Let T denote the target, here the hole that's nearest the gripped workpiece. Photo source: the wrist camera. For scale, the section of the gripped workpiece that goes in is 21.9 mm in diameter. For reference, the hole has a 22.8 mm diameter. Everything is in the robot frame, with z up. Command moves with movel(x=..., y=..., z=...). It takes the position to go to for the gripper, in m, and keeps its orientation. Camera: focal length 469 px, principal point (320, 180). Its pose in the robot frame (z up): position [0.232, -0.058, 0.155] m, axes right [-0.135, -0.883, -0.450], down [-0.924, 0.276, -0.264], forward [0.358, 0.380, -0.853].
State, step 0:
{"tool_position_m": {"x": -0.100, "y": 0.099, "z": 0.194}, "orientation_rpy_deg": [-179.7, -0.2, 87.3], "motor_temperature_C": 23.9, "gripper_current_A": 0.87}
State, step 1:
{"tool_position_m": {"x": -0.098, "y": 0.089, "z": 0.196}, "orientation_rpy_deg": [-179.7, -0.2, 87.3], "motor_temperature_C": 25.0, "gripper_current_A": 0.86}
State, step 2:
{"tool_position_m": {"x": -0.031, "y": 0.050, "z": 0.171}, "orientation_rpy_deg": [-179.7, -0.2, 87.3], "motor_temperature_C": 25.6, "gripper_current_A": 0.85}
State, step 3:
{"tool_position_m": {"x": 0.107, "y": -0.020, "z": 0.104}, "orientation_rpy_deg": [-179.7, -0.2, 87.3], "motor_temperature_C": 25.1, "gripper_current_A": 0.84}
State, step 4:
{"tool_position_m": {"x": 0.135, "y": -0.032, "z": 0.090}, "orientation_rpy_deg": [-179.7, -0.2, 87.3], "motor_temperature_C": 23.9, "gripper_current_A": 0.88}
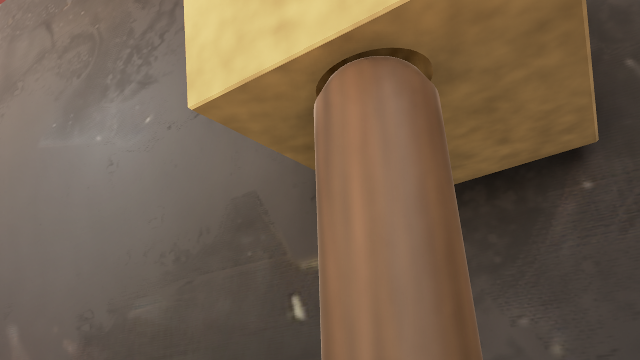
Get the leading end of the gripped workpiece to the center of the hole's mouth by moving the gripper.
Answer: movel(x=0.138, y=-0.031, z=0.085)
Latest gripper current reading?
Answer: 0.88 A
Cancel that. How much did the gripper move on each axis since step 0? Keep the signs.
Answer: {"x": 0.235, "y": -0.131, "z": -0.104}
